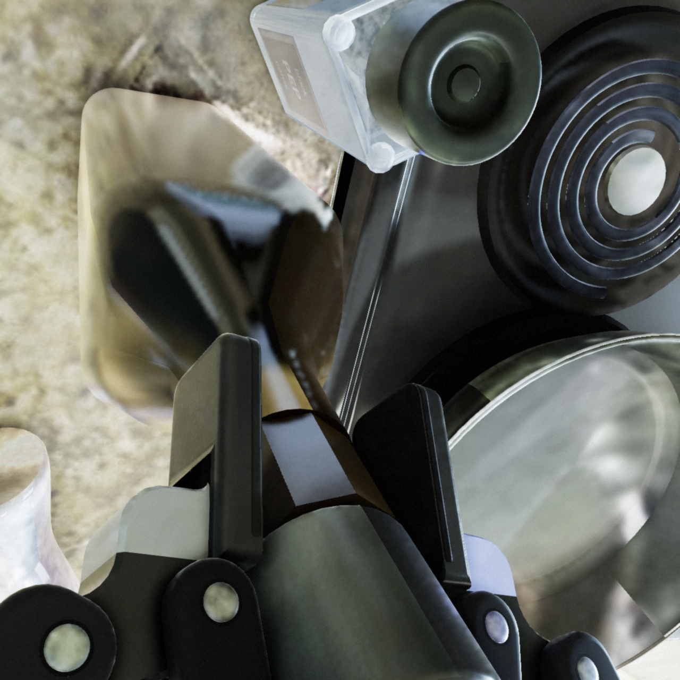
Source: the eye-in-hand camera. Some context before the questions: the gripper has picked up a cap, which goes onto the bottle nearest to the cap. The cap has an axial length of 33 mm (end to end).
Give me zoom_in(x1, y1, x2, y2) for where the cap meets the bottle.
zoom_in(130, 360, 450, 680)
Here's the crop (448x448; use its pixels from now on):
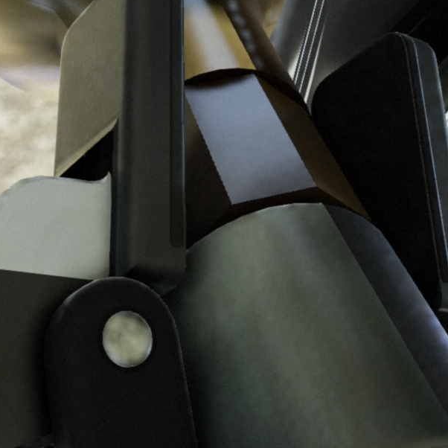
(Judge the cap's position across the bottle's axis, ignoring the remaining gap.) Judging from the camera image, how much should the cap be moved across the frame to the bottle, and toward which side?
2.2 mm toward the right
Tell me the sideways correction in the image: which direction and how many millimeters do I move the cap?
Right, 2.2 mm
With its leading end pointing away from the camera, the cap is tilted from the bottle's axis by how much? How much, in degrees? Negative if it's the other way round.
-3
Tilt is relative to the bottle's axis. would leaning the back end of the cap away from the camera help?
no
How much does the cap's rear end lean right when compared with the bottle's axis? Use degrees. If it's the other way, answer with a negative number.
+1
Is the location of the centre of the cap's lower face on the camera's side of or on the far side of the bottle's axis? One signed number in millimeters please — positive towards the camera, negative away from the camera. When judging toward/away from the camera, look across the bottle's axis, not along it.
-0.2
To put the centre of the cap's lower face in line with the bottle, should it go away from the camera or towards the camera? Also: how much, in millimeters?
towards, 0.2 mm
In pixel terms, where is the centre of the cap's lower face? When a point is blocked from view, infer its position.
(266, 305)
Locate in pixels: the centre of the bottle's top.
(276, 276)
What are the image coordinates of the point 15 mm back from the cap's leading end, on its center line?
(315, 411)
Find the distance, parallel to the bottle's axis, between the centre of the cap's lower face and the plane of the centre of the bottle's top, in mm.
3.1 mm
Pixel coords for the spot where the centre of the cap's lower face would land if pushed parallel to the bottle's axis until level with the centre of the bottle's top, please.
(258, 286)
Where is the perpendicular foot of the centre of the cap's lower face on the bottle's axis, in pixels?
(284, 295)
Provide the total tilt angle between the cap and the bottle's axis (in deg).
3°
